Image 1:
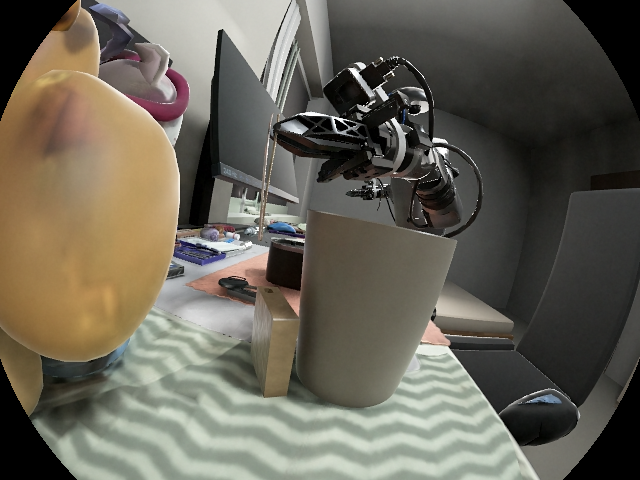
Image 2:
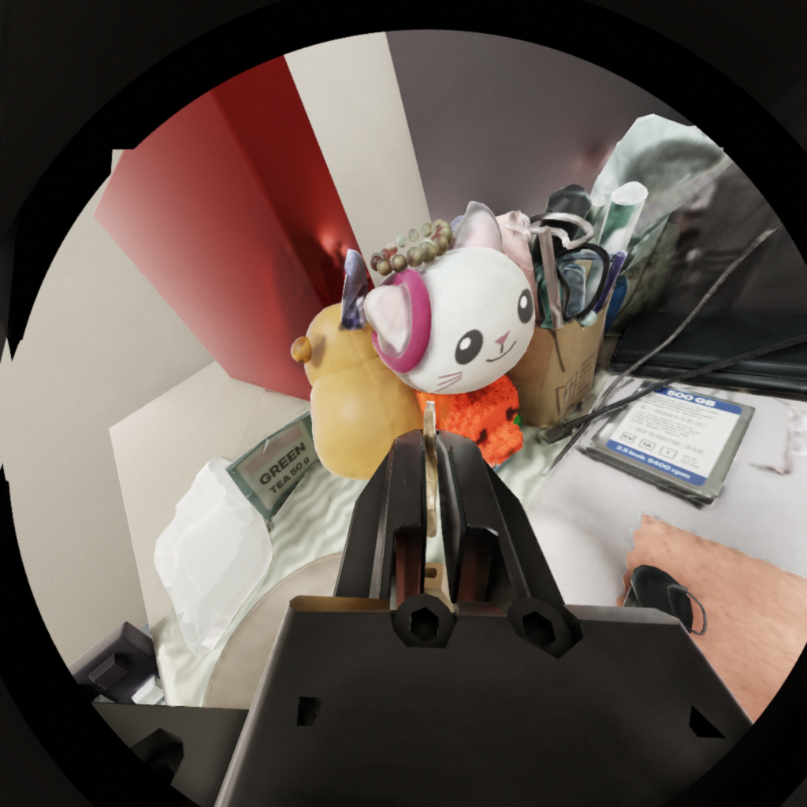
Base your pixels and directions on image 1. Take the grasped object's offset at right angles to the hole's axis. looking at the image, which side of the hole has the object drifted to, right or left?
left

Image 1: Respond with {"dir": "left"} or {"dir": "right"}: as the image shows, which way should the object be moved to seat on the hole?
{"dir": "right"}

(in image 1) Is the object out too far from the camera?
Yes

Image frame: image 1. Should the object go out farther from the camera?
No

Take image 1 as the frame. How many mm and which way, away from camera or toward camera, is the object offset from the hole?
5.3 mm away from the camera.

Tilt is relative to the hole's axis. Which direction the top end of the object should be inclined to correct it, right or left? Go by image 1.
It should be inclined to the right.

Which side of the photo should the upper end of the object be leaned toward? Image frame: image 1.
The right.

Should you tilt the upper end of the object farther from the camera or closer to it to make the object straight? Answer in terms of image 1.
closer

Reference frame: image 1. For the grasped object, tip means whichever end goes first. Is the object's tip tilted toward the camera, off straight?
Yes.

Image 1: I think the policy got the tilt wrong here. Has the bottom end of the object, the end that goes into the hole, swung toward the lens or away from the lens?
toward
